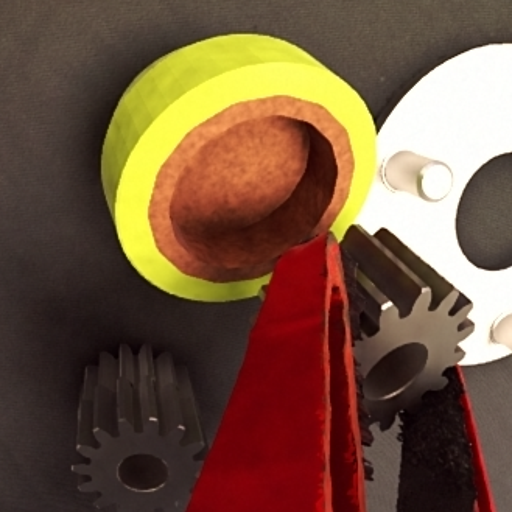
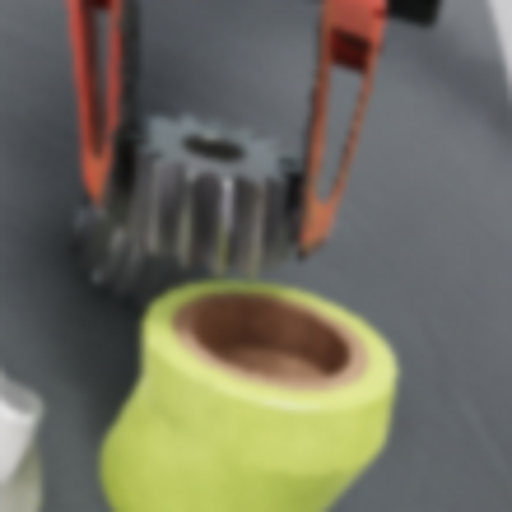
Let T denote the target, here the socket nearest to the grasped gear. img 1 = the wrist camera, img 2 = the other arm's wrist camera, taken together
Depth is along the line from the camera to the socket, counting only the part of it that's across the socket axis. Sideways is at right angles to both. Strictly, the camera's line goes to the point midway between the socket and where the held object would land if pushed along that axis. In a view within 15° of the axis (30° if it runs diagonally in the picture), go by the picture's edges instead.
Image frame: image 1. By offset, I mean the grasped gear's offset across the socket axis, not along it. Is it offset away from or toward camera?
Away
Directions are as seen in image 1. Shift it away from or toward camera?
Toward
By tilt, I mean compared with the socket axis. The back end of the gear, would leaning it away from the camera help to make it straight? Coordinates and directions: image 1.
Yes
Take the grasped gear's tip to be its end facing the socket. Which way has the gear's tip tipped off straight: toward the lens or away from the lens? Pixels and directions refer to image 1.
Away from the lens, by 5°.
